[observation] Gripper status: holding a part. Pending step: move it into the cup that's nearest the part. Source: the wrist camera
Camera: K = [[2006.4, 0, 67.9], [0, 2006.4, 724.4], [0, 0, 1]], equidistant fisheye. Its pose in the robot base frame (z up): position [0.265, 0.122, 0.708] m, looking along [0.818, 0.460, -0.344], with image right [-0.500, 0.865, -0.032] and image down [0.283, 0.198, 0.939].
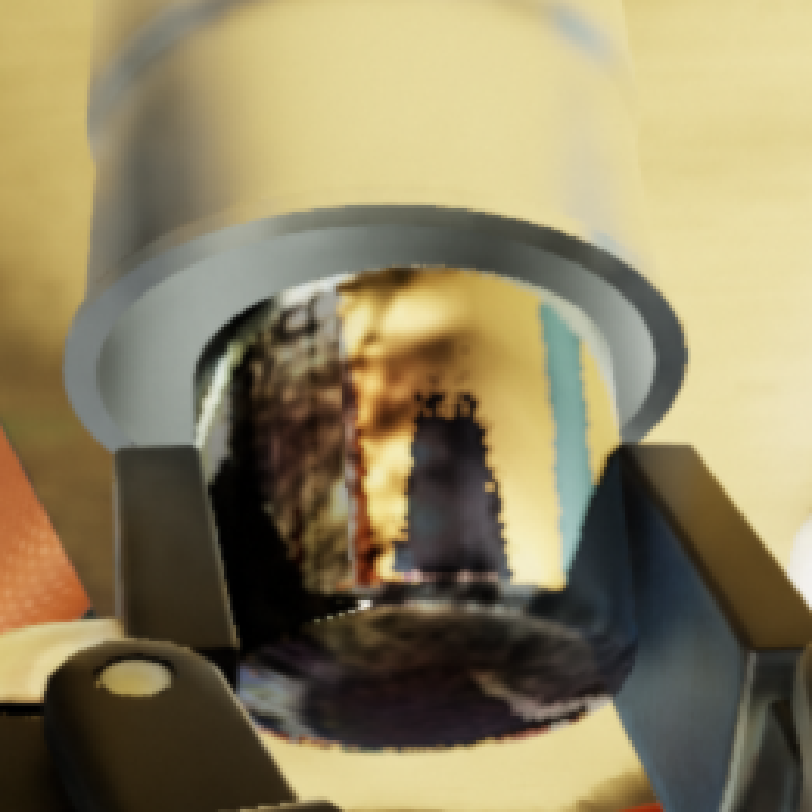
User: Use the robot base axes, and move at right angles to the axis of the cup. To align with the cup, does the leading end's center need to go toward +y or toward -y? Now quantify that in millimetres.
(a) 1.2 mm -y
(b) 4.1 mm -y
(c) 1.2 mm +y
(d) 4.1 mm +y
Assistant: c
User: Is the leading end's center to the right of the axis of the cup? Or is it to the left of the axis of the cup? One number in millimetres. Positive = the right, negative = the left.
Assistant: +2.4
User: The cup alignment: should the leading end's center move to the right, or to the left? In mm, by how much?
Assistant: Left, 2.4 mm
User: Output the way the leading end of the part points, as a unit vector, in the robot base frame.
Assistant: [0.00, -0.01, -1.00]
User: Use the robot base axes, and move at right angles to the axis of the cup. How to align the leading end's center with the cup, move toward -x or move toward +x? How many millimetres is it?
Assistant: +x, 5.3 mm
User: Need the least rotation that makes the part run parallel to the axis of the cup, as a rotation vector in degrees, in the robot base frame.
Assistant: [1, 0, 0]
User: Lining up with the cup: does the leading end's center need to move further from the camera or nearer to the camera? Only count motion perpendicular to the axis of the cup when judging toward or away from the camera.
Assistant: Further
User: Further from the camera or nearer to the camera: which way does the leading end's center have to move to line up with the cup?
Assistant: Further
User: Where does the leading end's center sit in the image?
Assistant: (402, 372)
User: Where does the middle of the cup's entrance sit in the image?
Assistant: (375, 373)
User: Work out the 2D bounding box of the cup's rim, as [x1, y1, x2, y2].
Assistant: [97, 215, 650, 497]
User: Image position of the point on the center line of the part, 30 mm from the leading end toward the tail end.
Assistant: (418, 684)
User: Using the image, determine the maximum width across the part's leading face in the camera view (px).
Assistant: 416 px
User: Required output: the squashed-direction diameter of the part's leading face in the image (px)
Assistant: 208 px
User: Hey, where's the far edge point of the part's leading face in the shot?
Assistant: (405, 467)
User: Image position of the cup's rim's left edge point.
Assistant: (98, 386)
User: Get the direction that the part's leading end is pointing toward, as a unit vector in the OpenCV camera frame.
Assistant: [0.02, -0.94, 0.34]
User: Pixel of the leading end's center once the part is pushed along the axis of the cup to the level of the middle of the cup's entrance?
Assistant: (401, 346)
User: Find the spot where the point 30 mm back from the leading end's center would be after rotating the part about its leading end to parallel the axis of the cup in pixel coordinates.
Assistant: (415, 684)
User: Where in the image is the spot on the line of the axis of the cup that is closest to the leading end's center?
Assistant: (376, 399)
